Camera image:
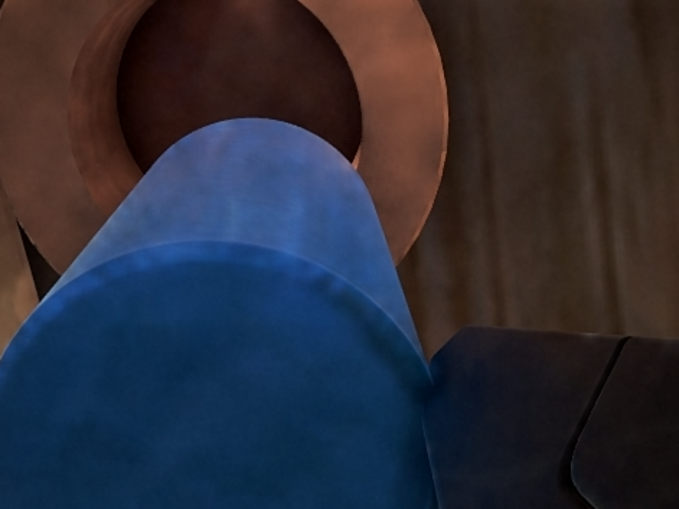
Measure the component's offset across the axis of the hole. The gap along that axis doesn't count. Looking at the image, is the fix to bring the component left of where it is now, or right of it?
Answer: The fix is to bring it left.
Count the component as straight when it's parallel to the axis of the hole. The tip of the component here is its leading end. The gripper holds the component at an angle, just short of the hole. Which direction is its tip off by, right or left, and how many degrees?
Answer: Left, 5 degrees
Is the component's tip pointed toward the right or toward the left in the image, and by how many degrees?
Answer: Toward the left, 5°
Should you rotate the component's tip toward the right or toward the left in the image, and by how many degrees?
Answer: Toward the right, 5°
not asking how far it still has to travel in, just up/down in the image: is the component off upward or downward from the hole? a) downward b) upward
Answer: a
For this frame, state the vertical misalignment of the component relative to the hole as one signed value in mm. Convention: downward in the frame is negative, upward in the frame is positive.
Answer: -13.0 mm
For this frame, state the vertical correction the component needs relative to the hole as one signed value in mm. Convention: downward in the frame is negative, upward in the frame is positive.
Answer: +13.0 mm
